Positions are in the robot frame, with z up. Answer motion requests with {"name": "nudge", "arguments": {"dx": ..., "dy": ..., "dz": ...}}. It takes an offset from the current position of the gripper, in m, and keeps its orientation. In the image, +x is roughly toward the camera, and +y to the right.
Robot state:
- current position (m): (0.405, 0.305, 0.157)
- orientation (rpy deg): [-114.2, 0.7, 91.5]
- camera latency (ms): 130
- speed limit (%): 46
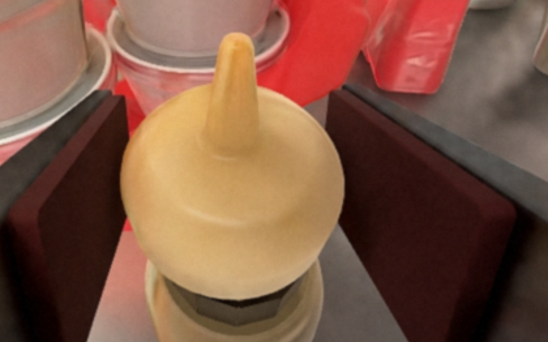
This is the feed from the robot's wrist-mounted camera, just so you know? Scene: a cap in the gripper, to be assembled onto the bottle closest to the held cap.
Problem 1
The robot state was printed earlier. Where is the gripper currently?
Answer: (0.405, 0.305, 0.157)
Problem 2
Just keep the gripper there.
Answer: {"name": "nudge", "arguments": {"dx": 0.000, "dy": 0.000, "dz": 0.000}}
